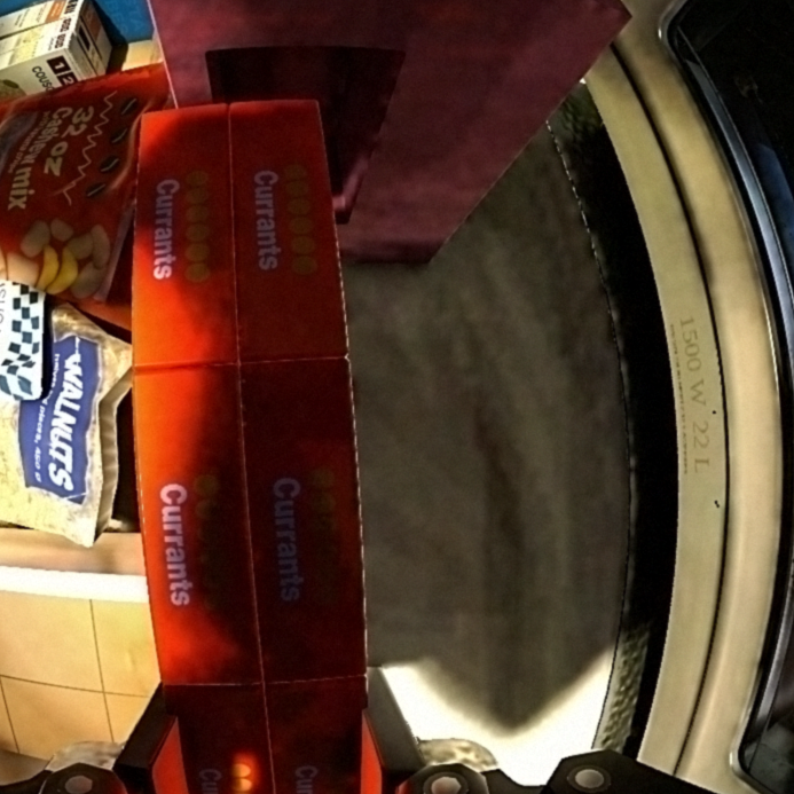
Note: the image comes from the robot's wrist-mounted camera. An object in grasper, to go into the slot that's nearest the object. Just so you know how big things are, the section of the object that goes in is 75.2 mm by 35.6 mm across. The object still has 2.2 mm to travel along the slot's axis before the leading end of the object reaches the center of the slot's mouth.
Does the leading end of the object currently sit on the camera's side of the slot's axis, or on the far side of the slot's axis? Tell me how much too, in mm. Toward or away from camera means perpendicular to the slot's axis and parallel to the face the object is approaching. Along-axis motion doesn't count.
11.6 mm to the far side
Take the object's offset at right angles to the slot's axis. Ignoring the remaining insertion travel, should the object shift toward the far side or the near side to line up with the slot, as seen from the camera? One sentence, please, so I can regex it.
It should shift toward the near side.
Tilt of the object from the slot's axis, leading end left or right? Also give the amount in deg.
0°
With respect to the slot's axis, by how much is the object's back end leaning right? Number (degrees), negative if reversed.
0
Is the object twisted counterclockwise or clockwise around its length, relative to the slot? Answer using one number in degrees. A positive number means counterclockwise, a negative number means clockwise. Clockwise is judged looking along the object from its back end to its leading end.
0
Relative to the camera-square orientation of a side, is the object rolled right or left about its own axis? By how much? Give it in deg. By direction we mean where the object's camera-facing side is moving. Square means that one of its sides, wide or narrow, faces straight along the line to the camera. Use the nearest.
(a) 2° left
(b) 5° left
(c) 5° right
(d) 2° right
a
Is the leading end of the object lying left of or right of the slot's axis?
left
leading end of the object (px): (240, 193)
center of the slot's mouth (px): (297, 158)
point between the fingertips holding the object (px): (272, 707)
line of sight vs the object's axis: 58°
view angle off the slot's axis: 55°
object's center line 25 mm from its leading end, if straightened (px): (244, 277)
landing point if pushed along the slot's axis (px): (239, 186)
